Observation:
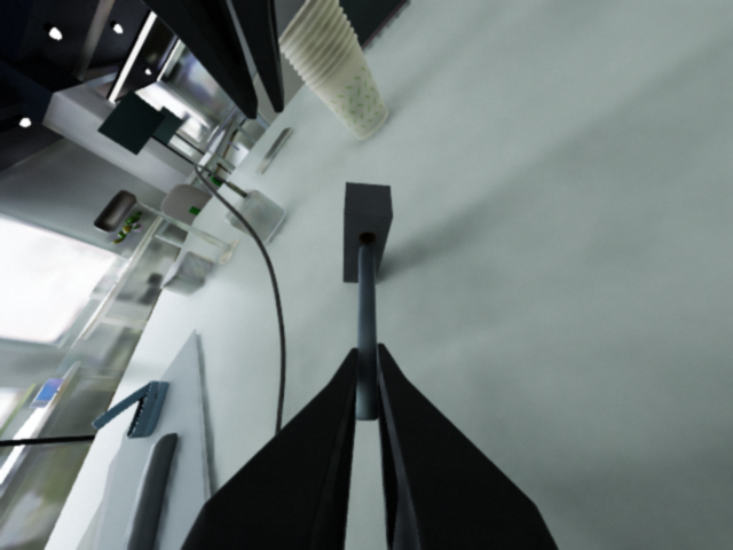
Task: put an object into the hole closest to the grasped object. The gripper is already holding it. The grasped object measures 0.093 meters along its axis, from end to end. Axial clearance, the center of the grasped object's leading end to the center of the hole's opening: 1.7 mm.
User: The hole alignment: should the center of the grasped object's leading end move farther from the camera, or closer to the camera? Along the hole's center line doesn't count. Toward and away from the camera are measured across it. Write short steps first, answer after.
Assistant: Leading end at x=366, y=248, hole at x=367, y=237
Gap along the axis ≈ 1.7 mm
Pushed straight in, it lands at x=366, y=246
Its miss has a component of 8.6 px farther from the camera
Scale that way ≈ 1.01 px/mm
Offset = 8.6 / 1.01 = 8.5 mm
So: closer

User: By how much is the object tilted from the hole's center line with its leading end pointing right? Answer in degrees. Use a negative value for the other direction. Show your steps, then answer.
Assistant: Leading end at x=366, y=248
50 mm back along its center line: x=366, y=321
If it were straight, that would be at x=367, y=323
The difference has a component of 0.4 px left
At about 1.9 px/mm, that's 0.4 / 1.9 = 0.2 mm
Its back end leans asin(0.2 / 50) = 0° that way
So: 0

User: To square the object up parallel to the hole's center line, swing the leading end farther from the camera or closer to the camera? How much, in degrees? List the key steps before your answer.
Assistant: If it were straight, the object would be seen about 52° from end-on
It's seen about 49° from end-on
Its back end leans 52 - 49 = 3° closer to the camera, so its leading end points farther from the camera
So: 3° closer

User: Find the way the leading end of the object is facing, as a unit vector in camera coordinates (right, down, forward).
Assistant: [0.00, -0.83, 0.56]

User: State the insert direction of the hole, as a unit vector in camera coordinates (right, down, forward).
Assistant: [0.00, -0.86, 0.52]
